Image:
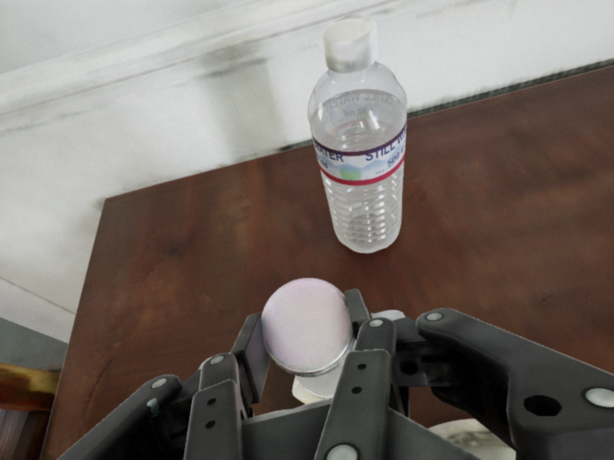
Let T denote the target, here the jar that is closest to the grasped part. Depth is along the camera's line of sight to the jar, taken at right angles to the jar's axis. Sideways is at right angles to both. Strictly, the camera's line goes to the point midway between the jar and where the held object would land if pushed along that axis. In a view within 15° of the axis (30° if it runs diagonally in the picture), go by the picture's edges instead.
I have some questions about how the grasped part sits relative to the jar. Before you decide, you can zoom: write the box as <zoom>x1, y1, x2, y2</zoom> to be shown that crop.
<zoom>240, 240, 420, 420</zoom>
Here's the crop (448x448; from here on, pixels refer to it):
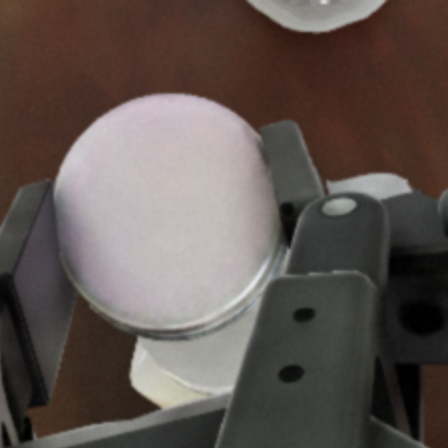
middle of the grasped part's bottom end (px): [173, 216]
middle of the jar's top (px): [216, 287]
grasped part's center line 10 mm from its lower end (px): [164, 204]
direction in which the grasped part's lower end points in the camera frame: [0.17, 0.46, 0.87]
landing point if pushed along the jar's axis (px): [196, 256]
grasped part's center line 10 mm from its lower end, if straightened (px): [163, 198]

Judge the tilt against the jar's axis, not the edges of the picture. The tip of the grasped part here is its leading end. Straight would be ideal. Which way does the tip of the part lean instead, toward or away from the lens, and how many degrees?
Away from the lens, 7°

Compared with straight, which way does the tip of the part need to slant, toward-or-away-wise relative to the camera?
Toward the camera

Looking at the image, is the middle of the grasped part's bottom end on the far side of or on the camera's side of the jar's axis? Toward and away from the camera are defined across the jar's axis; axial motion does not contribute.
far side
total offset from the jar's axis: 8 mm
